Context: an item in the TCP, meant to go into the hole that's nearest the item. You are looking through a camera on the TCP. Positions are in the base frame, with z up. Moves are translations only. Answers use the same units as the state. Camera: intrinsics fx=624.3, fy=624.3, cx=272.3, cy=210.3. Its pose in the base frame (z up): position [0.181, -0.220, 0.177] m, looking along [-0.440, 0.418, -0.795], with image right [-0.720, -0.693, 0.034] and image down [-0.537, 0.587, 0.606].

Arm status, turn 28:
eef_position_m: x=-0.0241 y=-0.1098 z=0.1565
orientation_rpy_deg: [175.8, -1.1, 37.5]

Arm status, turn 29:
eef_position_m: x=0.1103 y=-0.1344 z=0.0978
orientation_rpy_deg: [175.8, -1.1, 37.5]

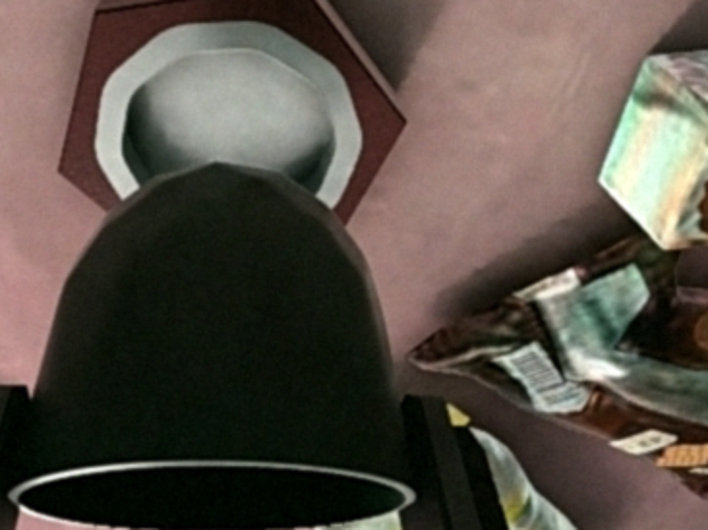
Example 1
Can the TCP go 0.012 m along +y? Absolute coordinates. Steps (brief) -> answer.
Now at x=0.1103 y=-0.1344 z=0.0978
Move by x=0.0000 y=0.0120 z=0.0000
x: 0.1103 + 0.0000 = 0.1103
y: -0.1344 + 0.0120 = -0.1224
z: 0.0978 + 0.0000 = 0.0978
=> x=0.1103 y=-0.1224 z=0.0978
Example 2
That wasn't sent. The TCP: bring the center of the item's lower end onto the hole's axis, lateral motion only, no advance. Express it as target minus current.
x=0.0008 y=-0.0010 z=0.0000
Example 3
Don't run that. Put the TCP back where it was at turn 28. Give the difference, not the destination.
x=-0.1344 y=0.0246 z=0.0587
